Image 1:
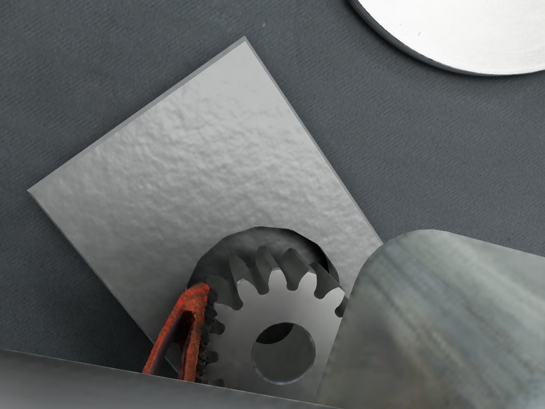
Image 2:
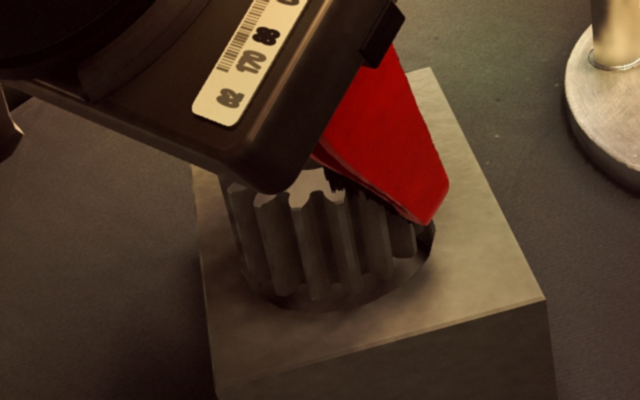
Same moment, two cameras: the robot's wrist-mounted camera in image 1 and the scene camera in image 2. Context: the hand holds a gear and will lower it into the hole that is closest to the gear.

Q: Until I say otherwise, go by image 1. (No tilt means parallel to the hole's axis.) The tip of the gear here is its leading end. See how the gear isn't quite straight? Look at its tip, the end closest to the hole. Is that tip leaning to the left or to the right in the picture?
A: Left
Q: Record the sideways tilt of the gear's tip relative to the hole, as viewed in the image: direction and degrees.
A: Left, 3°
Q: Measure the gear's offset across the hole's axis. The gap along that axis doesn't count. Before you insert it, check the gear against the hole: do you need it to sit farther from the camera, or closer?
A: Closer
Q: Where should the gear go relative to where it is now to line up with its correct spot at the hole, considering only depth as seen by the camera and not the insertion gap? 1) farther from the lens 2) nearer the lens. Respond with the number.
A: 2
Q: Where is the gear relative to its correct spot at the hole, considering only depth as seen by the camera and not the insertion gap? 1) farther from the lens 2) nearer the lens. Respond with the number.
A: 1
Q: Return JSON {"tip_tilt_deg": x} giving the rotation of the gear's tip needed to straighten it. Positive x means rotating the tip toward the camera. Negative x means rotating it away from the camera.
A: {"tip_tilt_deg": 2}
